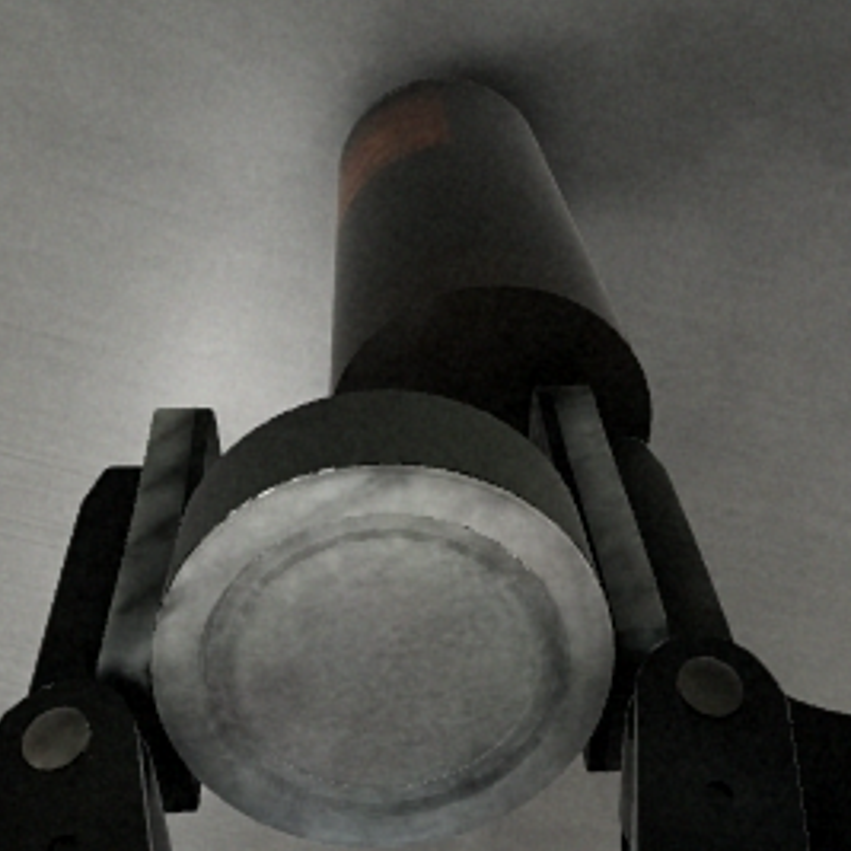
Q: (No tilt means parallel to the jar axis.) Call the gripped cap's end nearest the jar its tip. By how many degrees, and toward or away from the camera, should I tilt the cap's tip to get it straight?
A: 3.5 degrees, toward the camera.
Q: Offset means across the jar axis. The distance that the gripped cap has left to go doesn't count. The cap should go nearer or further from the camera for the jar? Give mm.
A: Further, 4.5 mm.
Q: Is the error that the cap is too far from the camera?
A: No
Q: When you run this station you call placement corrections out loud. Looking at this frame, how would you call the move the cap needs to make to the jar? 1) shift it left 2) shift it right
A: 2
